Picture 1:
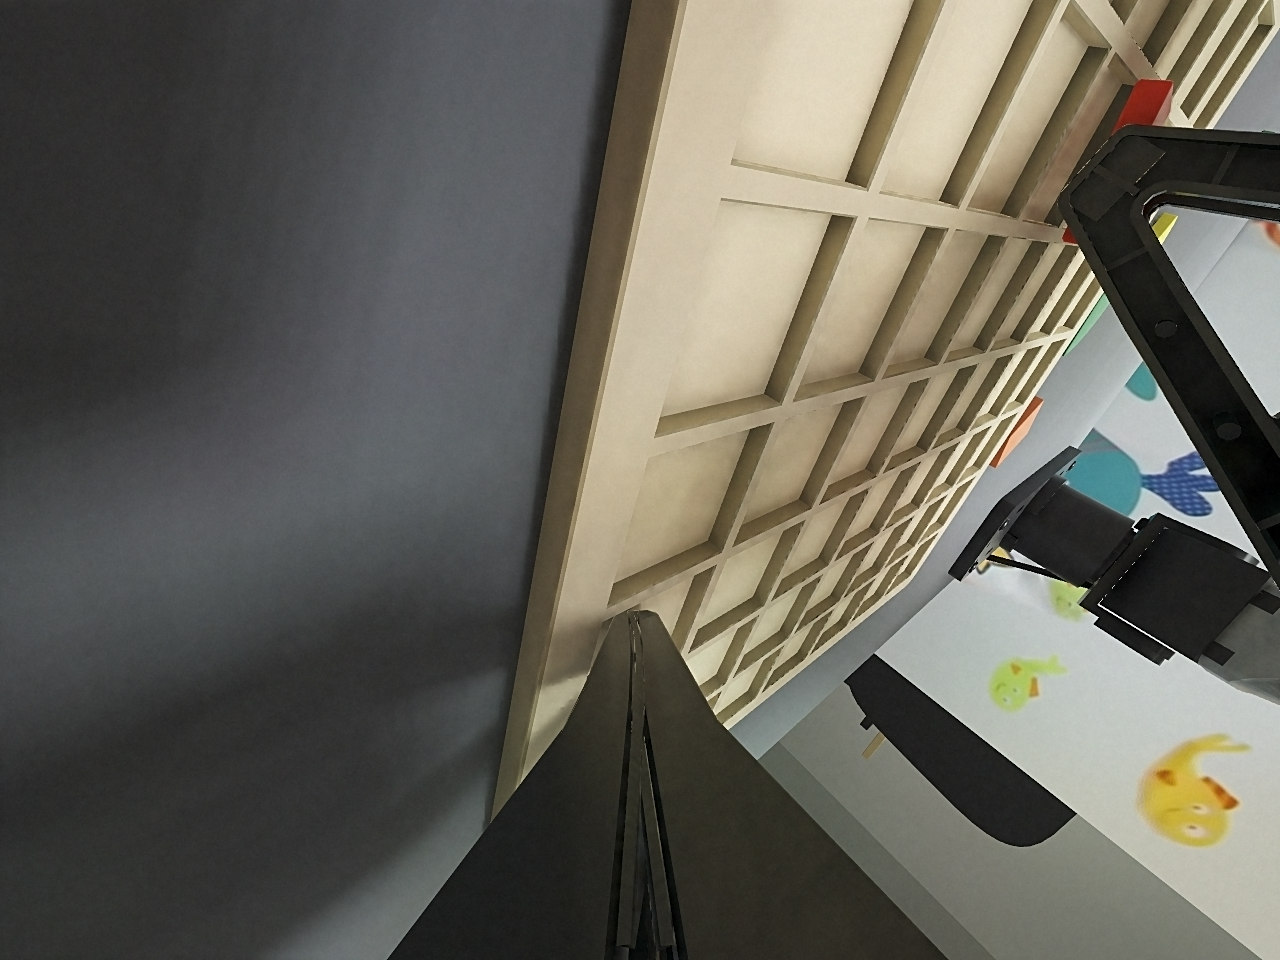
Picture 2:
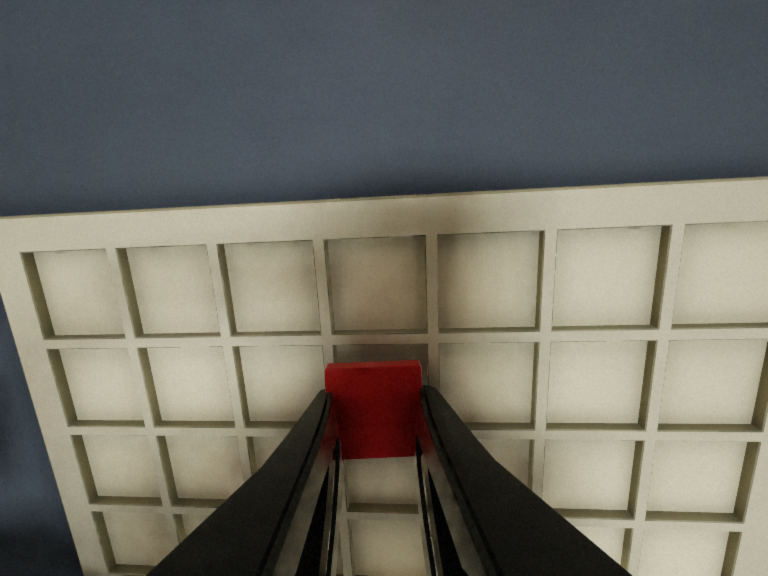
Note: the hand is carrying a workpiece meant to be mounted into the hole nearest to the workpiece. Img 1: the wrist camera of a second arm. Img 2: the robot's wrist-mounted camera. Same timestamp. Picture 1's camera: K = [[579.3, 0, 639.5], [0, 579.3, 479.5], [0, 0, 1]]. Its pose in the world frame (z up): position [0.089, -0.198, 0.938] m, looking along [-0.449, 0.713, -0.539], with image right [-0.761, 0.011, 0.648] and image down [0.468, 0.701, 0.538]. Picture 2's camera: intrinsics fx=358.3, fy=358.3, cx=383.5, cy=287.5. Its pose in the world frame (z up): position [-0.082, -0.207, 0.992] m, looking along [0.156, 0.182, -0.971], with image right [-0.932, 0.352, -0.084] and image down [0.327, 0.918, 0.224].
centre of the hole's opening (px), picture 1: (1082, 152)
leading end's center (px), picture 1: (1101, 172)
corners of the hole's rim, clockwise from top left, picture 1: (1115, 52), (1141, 86), (1058, 227), (1022, 220)
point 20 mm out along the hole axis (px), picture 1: (1203, 178)
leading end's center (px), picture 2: (374, 405)
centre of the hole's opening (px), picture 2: (382, 387)
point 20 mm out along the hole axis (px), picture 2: (374, 430)
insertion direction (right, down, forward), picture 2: [0.08, -0.22, 0.97]
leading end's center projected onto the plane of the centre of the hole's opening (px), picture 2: (376, 395)
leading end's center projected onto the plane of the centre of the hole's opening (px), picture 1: (1072, 165)

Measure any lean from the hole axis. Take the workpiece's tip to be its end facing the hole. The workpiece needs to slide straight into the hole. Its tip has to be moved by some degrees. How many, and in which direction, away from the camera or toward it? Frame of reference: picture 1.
7 degrees, away from the camera.

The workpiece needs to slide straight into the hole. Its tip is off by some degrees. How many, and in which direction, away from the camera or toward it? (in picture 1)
7 degrees, toward the camera.

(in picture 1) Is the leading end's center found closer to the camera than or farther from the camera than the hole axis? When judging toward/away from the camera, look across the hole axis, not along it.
closer

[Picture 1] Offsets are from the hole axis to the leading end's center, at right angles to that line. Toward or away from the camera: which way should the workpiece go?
Away from the camera

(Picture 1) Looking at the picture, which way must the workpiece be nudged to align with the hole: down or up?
Up

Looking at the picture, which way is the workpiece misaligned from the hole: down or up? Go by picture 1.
Down

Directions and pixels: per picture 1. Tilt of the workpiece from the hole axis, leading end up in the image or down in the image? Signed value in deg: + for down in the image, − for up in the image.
5

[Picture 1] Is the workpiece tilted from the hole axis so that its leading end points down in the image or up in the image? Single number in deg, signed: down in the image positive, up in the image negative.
5
